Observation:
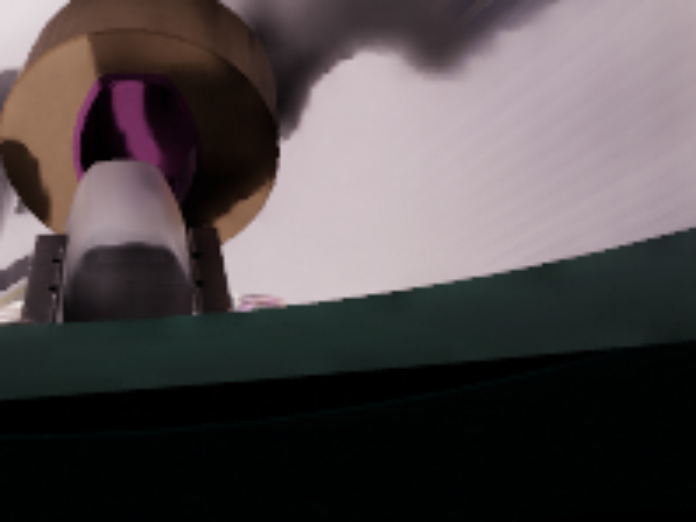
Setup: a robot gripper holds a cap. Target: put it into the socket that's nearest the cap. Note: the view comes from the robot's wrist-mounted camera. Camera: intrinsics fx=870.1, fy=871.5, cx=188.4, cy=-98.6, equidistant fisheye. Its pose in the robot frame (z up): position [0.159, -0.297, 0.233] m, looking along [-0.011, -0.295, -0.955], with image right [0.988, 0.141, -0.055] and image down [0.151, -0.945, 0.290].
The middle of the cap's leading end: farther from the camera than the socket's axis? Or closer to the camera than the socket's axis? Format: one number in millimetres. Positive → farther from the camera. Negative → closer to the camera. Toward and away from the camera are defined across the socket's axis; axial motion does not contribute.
9.7

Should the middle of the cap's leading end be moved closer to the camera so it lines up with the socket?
yes

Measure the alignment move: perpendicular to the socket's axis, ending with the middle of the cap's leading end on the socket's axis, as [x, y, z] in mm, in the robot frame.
[-0.8, 9.7, 0.0]

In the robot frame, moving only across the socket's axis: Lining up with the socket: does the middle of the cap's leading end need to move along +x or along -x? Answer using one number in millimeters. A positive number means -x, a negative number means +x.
0.8

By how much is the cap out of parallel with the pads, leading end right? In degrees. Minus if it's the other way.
-2

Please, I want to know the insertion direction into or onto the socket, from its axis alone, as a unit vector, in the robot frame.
[0.00, 0.00, -1.00]

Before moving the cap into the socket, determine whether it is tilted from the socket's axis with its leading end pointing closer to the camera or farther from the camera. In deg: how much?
15° farther
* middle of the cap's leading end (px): [124, 244]
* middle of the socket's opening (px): [136, 157]
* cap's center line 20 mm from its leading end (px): [127, 281]
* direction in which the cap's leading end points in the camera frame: [-0.10, -0.06, 0.99]
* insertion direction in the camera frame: [0.05, -0.29, 0.96]
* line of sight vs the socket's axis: 34°
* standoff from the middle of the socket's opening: 26.2 mm
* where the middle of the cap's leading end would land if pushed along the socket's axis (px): [135, 185]
